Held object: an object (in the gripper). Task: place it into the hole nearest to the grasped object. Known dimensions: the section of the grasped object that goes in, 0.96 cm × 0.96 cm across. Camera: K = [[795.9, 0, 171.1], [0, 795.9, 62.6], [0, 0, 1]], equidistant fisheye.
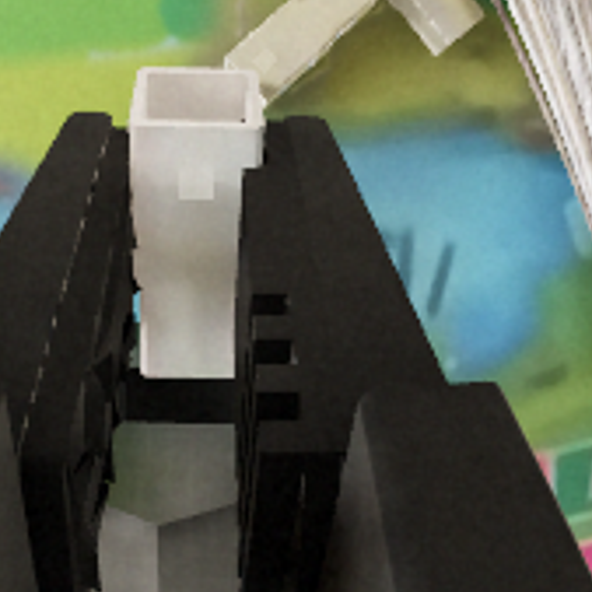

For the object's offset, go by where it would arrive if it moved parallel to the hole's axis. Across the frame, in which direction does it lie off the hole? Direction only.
right
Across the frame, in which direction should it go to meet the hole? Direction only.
left
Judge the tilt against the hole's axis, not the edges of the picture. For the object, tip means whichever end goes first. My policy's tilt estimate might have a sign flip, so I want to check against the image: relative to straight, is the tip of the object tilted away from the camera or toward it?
The tip is tilted away from the camera.
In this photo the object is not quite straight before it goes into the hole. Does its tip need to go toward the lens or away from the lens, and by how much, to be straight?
Toward the lens, 22.0°
